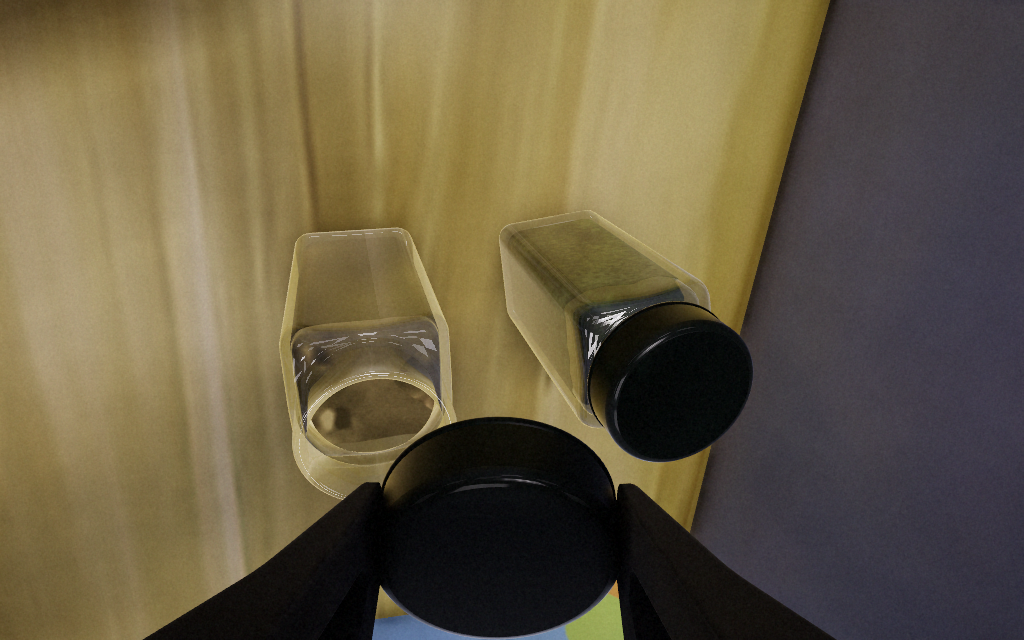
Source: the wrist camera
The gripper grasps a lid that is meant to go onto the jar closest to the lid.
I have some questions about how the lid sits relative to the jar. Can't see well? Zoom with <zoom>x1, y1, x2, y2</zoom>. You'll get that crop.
<zoom>140, 90, 690, 640</zoom>
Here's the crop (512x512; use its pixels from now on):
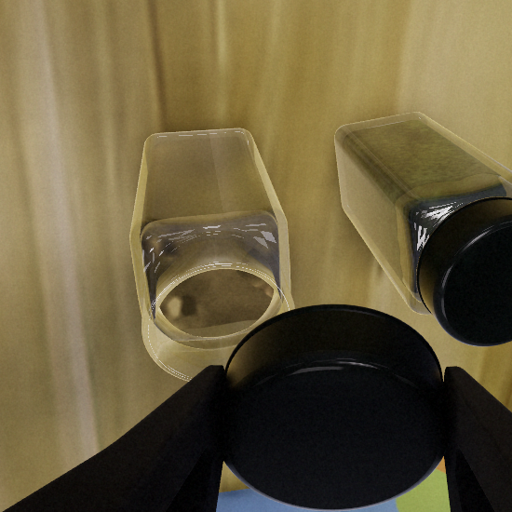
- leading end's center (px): [333, 387]
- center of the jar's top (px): [221, 326]
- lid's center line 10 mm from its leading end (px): [333, 429]
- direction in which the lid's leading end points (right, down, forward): [-0.02, -0.51, 0.86]
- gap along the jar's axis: 34.1 mm
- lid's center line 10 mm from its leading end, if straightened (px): [346, 424]
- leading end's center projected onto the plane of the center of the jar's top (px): [300, 296]
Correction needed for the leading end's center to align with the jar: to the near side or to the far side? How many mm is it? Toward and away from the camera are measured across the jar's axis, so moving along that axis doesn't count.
far side, 2.7 mm
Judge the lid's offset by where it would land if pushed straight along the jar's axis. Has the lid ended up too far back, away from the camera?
No
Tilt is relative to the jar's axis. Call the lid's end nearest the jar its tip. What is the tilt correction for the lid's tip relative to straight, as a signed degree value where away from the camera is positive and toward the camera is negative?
+4°
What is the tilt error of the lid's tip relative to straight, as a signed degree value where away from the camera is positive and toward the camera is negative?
-4°
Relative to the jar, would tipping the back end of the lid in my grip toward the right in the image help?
Yes
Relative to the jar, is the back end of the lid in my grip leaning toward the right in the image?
No
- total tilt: 15 degrees
